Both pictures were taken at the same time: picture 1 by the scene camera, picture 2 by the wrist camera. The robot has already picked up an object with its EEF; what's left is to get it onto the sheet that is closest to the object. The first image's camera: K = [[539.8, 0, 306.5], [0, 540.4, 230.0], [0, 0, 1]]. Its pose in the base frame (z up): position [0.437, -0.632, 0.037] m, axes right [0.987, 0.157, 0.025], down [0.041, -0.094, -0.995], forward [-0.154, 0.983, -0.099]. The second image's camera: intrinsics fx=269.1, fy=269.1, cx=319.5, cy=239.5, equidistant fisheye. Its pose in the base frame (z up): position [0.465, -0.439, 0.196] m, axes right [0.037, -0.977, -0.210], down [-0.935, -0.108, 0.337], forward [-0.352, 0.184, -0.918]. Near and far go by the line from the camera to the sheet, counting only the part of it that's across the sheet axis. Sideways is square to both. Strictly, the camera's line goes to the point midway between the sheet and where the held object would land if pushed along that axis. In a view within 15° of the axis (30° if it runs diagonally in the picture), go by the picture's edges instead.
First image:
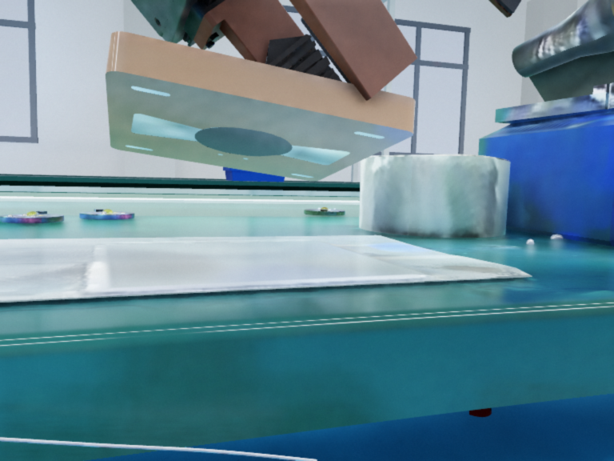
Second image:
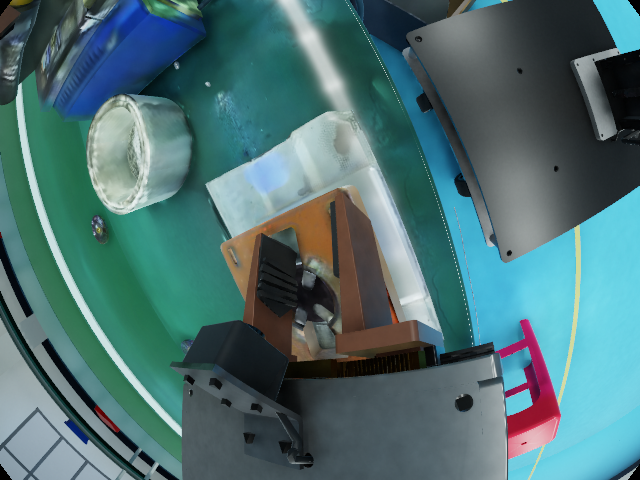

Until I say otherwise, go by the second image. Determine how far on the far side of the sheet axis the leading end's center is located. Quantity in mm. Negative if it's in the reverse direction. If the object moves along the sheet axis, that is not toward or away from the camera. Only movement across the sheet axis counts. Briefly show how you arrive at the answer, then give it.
The second image: leading end at (314, 292), sheet at (326, 268)
The first image: leading end at (242, 141), sheet at (227, 253)
Let g be the gap along the axis, d the offset away from the second image's camera, and s the offset to the right in the second image
s ≈ -0.7 mm
In the second image it looks 17.0 mm out along the axis: 0.47 g + 0.88 d = 17.0
In the first image it looks 47.3 mm out along the axis: 0.99 g + 0.08 d - 0.12 s = 47.3
Solving: g = 48.2 mm, d = -6.4 mm
Answer: -6.4
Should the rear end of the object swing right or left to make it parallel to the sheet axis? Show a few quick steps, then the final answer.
Leading end at (314, 292)
10 mm back along its center line: (307, 299)
If it were straight, that would be at (311, 300)
The difference has a component of 3.7 px left
At about 1.63 px/mm, that's 3.7 / 1.63 = 2.3 mm
Its rear end leans asin(2.3 / 10) = 13° that way, so its leading end points right
Answer: right
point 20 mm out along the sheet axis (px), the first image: (228, 207)
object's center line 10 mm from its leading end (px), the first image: (244, 119)
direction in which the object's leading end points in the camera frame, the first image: [-0.08, 0.99, -0.13]
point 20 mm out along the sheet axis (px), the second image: (321, 280)
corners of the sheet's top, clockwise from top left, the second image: (200, 187), (347, 100), (444, 340), (311, 373)
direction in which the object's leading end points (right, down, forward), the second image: [0.43, -0.28, 0.86]
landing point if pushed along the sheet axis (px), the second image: (328, 261)
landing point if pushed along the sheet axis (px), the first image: (240, 254)
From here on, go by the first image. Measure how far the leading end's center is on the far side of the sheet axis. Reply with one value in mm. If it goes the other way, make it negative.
-3.2
